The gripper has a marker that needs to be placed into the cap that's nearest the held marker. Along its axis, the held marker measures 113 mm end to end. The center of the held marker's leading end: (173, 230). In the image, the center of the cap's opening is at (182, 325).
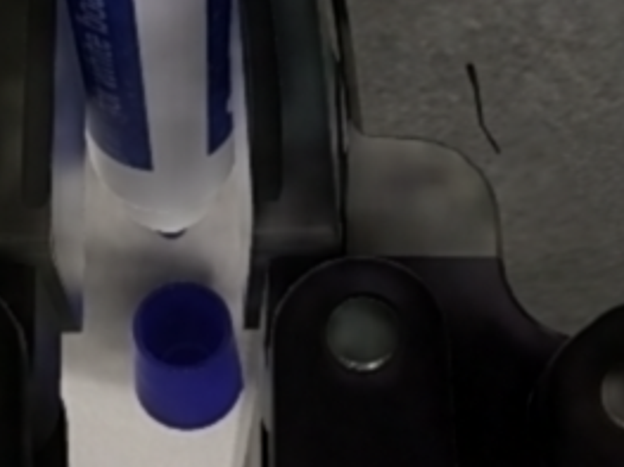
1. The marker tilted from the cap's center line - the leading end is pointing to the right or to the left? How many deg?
Left, 1°

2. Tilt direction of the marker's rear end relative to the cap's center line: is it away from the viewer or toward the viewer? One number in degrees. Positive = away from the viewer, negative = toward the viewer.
-6

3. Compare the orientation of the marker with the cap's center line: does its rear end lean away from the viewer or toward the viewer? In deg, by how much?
Toward, 6°

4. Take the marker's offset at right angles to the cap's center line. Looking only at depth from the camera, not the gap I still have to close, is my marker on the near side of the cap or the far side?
It's on the far side.

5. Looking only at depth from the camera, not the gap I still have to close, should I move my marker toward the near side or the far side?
Toward the near side.
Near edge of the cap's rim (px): (186, 365)
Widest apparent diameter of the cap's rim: 88 px
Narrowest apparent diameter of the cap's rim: 78 px
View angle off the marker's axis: 23°
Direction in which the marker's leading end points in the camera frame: [0.06, 0.43, 0.90]
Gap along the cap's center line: 2.43 cm
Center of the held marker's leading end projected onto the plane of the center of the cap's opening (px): (181, 306)
